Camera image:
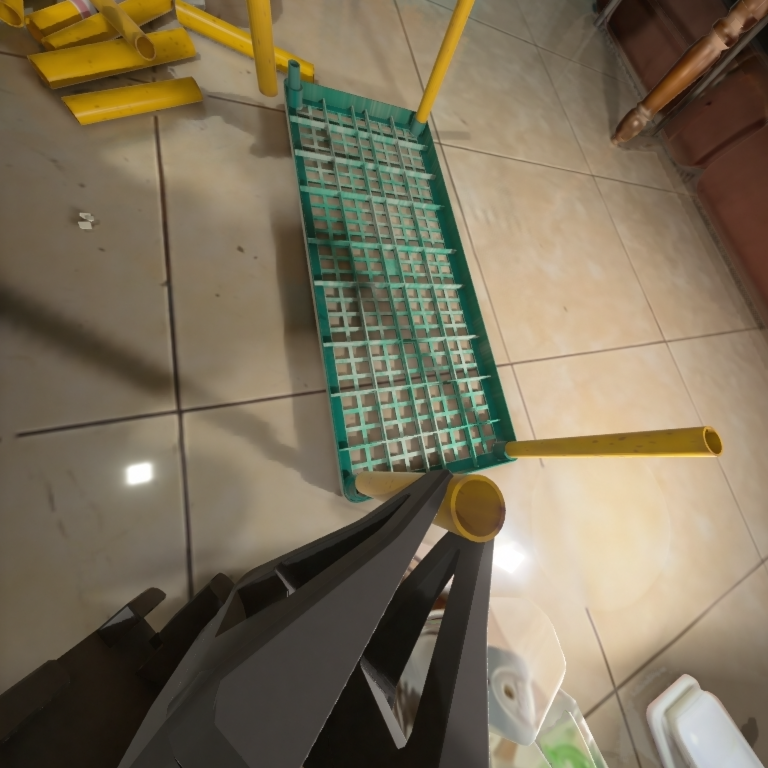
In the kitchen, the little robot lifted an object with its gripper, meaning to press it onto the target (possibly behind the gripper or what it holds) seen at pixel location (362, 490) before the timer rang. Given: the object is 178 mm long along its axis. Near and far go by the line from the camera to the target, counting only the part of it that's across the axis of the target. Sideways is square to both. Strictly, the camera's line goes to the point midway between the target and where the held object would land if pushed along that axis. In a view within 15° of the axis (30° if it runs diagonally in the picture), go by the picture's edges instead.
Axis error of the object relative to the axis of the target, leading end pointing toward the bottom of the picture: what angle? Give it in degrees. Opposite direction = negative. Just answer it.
1

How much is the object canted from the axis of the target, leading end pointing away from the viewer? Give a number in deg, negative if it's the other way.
4

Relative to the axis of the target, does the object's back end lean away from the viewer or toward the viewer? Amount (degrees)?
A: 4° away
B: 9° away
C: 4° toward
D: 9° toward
C
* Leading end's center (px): (365, 482)
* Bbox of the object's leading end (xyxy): [355, 471, 376, 493]
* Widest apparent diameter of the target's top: 18 px
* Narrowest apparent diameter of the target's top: 16 px
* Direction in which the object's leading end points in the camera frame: [-0.26, 0.29, 0.92]
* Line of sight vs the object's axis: 12°

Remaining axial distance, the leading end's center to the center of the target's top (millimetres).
Unclear from this far: probably 0 to 22 mm. A closer look would settle it.
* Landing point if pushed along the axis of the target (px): (364, 482)
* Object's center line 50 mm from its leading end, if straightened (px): (382, 487)
